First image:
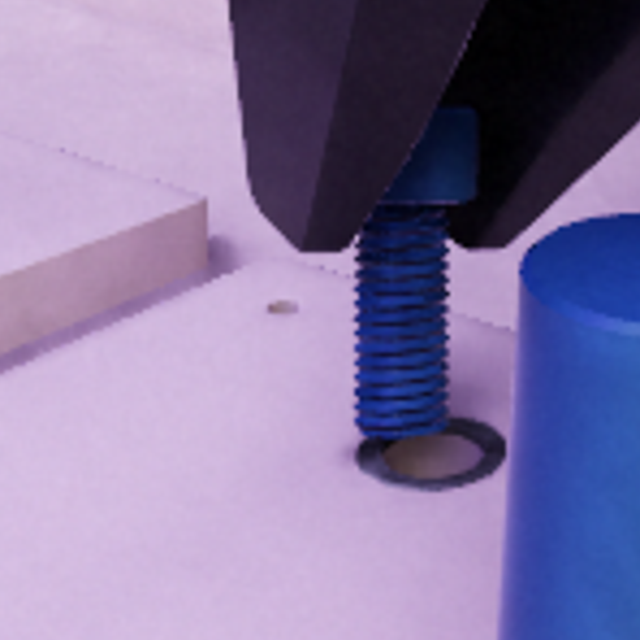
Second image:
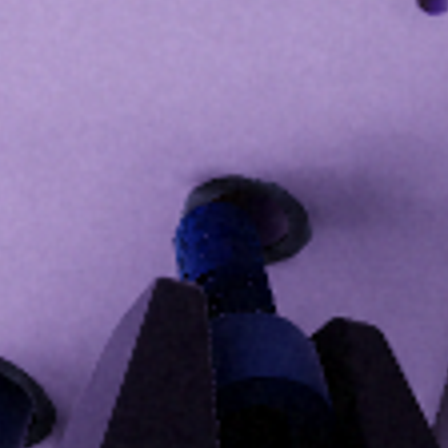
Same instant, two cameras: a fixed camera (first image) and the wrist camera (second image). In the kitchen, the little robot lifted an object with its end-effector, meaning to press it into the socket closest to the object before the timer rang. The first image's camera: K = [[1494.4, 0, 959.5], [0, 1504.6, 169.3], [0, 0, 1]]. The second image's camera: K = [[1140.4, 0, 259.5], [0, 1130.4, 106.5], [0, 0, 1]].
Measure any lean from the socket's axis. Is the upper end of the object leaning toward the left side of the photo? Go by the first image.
Yes
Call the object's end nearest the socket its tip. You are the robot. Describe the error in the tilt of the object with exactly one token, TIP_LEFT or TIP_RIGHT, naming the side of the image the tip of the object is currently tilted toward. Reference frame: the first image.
TIP_RIGHT
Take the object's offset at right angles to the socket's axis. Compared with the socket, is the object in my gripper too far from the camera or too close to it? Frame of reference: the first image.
It's too close to the camera.
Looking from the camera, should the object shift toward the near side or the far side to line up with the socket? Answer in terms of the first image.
Far side
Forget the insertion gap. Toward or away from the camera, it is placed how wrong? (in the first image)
Too much toward the camera
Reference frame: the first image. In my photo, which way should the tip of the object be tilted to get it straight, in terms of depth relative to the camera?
Away from the camera
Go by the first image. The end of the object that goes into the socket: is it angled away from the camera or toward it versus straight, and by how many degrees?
Toward the camera, 19°
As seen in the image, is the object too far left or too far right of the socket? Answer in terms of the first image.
Too far left
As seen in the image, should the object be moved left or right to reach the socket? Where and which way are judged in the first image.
Right
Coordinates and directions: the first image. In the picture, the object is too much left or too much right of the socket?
Too much left
